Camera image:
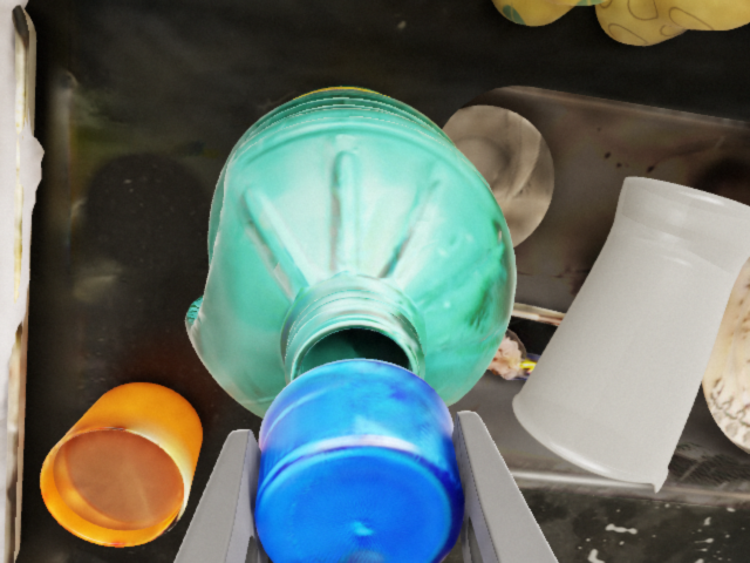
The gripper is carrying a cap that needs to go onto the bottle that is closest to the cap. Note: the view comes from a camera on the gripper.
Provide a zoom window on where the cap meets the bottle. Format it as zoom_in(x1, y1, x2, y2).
zoom_in(210, 273, 500, 563)
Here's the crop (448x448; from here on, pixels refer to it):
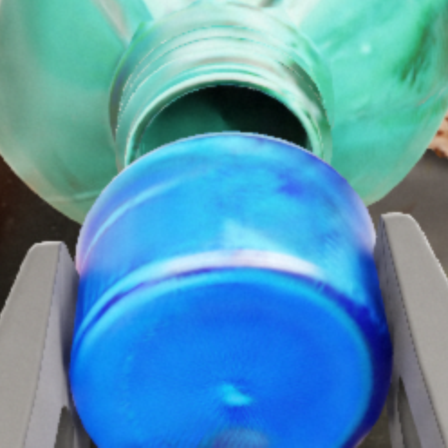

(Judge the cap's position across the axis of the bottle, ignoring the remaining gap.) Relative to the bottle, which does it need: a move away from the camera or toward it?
toward

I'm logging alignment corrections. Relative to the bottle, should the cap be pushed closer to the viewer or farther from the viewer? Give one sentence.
It should be pushed closer to the viewer.

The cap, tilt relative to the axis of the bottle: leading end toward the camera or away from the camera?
toward

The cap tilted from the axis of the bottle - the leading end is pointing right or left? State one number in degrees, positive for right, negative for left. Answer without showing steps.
0

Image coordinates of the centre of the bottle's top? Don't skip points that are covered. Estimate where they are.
(225, 169)

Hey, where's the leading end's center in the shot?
(227, 254)

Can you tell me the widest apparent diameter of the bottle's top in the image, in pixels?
201 px

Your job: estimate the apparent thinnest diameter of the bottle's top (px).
179 px

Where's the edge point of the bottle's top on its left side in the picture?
(123, 176)

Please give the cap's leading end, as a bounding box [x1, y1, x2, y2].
[78, 128, 372, 365]

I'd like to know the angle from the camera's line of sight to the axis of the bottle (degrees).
29°

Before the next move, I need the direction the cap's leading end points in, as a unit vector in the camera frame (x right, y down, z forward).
[-0.06, -0.42, 0.91]

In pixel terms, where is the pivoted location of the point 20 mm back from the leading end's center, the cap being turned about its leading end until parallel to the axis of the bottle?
(233, 372)

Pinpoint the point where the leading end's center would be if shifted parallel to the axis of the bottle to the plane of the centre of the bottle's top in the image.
(223, 181)
